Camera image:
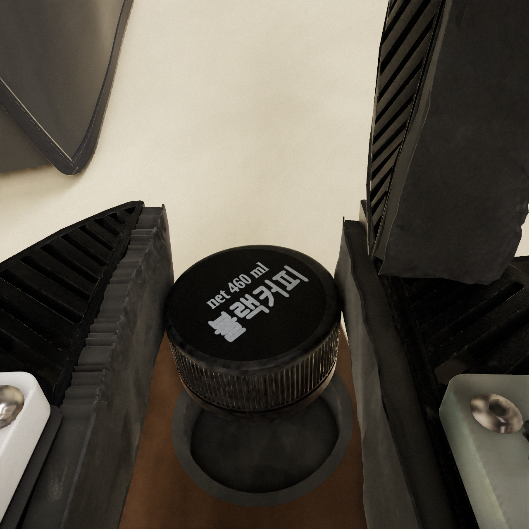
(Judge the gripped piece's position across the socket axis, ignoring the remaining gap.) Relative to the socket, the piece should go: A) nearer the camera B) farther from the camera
A
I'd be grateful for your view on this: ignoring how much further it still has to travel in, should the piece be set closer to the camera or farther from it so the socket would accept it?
closer
